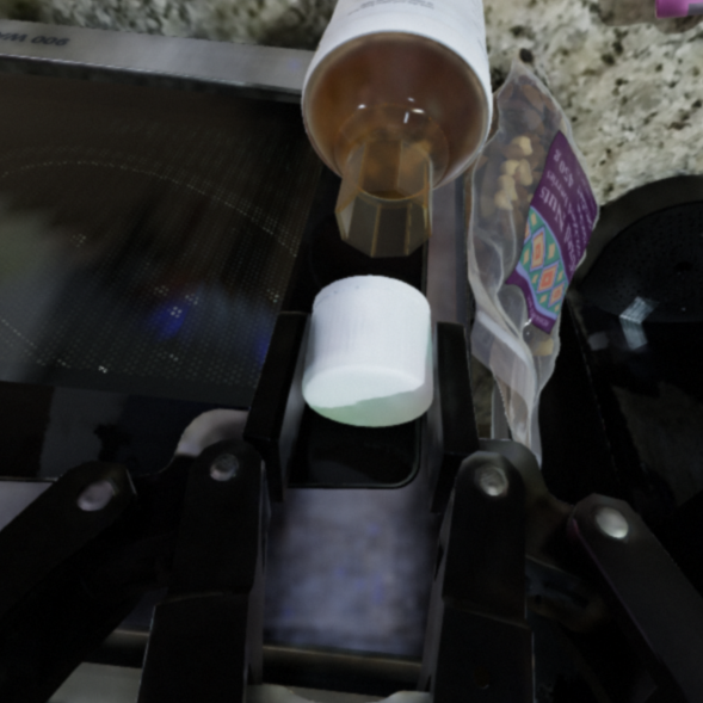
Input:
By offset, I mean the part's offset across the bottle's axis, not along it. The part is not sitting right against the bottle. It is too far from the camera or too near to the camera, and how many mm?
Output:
Too far from the camera, by 15.8 mm.
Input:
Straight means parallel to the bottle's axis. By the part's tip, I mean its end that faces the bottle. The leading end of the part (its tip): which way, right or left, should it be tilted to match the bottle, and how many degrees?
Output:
Right, 2°
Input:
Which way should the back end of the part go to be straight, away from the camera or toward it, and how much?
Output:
Toward the camera, 5 degrees.
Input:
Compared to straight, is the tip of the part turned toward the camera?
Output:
Yes
